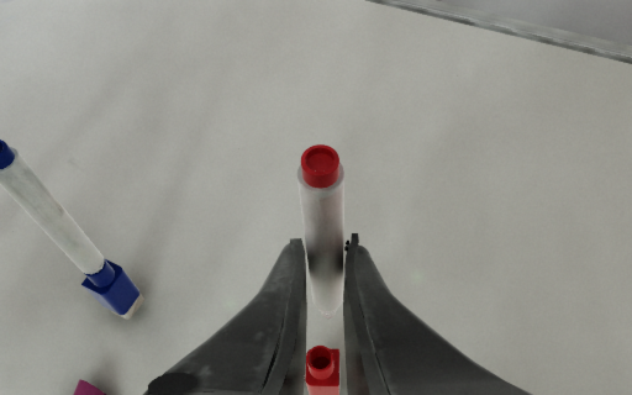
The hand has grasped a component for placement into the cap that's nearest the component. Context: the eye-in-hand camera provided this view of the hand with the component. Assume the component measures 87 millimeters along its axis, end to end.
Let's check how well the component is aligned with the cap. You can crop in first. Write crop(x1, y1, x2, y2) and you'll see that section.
crop(270, 255, 410, 395)
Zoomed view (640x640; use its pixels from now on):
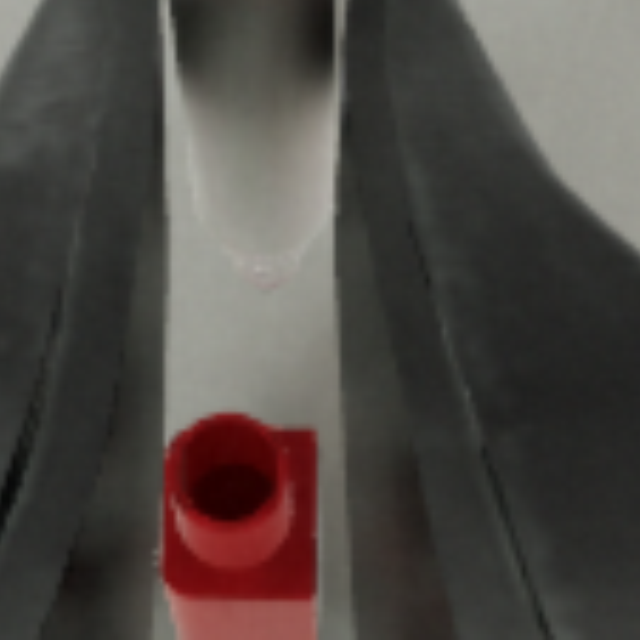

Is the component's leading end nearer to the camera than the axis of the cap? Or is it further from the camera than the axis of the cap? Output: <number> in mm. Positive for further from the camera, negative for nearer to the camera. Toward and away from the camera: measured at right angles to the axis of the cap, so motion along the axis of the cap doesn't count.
8.7

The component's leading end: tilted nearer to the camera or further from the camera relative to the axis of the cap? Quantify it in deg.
1° further

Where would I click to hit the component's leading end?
[267, 274]

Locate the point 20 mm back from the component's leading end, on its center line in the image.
[261, 165]

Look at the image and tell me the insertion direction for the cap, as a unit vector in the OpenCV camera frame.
[0.05, 0.54, 0.84]

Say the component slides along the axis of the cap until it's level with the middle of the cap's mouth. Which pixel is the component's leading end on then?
[273, 350]
